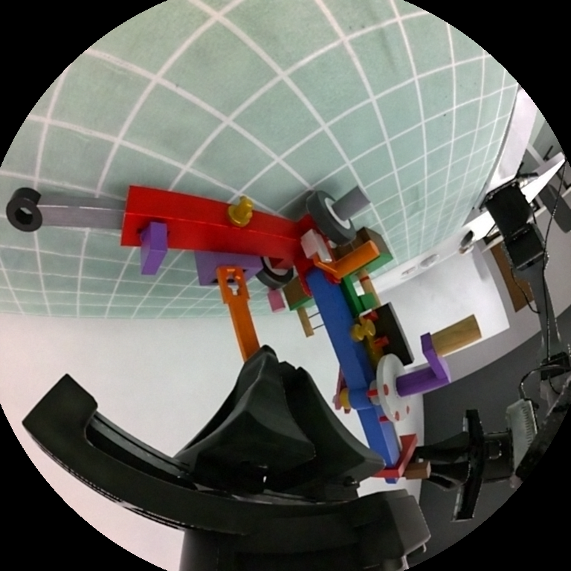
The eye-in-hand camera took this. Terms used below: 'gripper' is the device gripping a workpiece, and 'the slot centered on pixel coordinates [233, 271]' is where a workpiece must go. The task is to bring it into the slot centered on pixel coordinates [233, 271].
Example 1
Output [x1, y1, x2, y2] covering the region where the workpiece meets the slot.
[160, 230, 280, 350]
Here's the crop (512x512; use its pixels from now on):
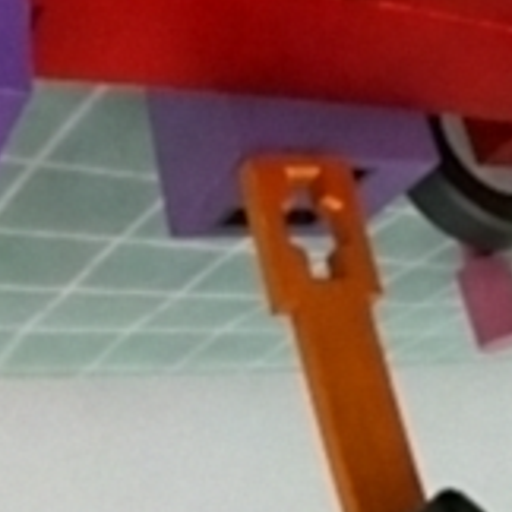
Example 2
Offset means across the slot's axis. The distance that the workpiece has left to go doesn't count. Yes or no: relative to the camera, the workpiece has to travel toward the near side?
No
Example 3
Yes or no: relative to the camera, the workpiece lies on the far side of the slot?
No
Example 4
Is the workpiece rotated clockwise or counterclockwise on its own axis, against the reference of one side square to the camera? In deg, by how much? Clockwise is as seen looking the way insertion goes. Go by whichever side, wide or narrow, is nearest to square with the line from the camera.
Clockwise, 30 degrees
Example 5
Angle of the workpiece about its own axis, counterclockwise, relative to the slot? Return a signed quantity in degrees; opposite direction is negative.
+5
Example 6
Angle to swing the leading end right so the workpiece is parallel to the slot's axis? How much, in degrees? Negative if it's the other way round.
-1
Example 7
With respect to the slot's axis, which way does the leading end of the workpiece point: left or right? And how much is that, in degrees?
Right, 1 degree
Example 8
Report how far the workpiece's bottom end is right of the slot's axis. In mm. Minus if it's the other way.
-2.7
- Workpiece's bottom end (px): (294, 164)
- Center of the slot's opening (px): (314, 177)
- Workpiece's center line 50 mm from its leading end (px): (372, 463)
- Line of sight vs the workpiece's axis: 63 degrees
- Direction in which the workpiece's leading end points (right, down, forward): [-0.31, -0.90, 0.31]
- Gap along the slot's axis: 2.9 mm
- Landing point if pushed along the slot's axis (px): (290, 148)
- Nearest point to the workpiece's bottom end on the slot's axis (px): (317, 191)
